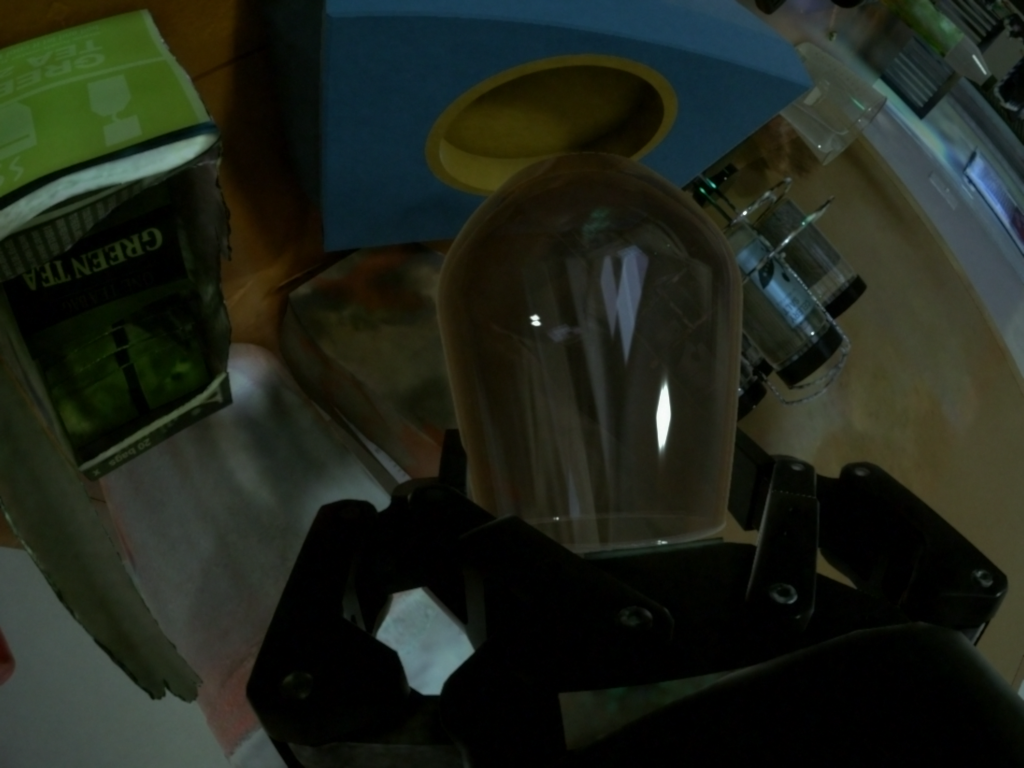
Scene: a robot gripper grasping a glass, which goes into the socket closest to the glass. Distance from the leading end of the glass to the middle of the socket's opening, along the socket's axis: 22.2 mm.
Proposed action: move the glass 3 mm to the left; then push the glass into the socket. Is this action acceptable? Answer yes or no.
No. Tilt the glass's rear end 8 deg to the right and 6 deg further from the camera, pivoting on its leading end. Then make that move, and push it straight in.
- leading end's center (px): [579, 192]
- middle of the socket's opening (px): [554, 138]
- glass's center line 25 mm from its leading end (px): [586, 260]
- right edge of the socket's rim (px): [664, 112]
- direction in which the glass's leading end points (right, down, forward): [-0.04, -0.99, 0.15]
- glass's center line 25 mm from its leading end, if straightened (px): [598, 261]
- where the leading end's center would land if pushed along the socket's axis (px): [563, 137]
